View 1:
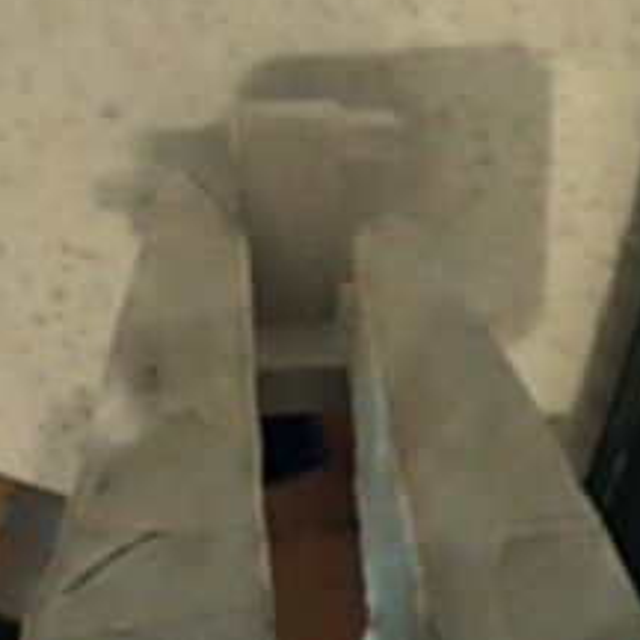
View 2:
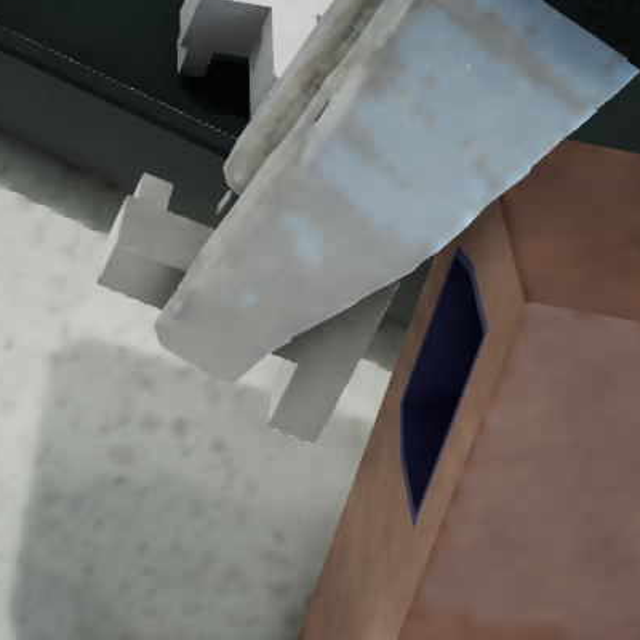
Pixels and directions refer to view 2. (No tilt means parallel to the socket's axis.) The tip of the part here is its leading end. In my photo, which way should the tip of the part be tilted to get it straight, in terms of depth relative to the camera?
Away from the camera
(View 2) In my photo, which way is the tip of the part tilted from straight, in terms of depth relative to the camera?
Toward the camera
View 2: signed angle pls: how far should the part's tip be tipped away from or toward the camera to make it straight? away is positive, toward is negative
+5°
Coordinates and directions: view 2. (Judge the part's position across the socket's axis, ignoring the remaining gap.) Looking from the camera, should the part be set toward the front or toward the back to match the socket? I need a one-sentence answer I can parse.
It should be set toward the front.
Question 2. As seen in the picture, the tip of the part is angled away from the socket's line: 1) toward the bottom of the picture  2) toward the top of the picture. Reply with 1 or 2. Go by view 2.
1
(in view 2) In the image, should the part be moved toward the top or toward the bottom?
Bottom
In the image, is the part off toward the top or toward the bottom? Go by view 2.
Top
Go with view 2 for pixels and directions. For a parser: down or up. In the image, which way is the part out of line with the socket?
up
